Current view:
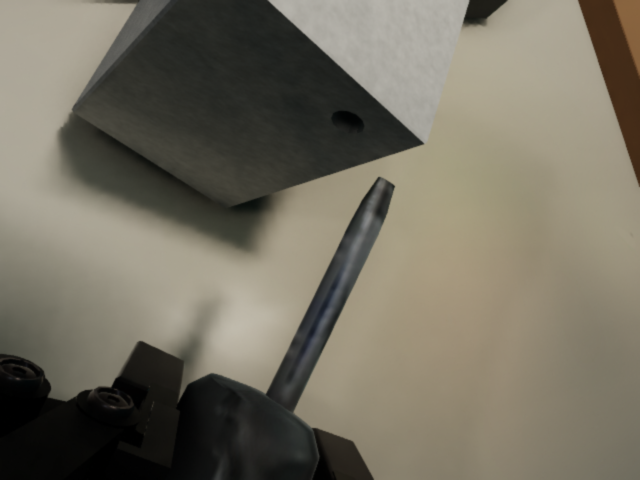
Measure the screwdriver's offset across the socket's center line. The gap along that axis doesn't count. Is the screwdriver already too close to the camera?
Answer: Yes

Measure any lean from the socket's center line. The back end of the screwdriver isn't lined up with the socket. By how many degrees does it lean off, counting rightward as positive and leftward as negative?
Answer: -7.4°

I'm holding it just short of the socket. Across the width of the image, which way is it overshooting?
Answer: To the right.

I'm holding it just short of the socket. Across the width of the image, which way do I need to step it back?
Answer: To the left.

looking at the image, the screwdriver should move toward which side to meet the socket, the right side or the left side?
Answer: the left side

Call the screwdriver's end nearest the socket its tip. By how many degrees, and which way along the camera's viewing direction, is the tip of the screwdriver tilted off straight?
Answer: 12.3° toward the camera

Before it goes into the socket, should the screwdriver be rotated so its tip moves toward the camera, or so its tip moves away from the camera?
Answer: It should be rotated so its tip moves away from the camera.

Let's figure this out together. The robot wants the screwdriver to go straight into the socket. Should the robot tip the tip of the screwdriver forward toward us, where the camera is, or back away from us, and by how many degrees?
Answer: Back away from us, 12.3 degrees.
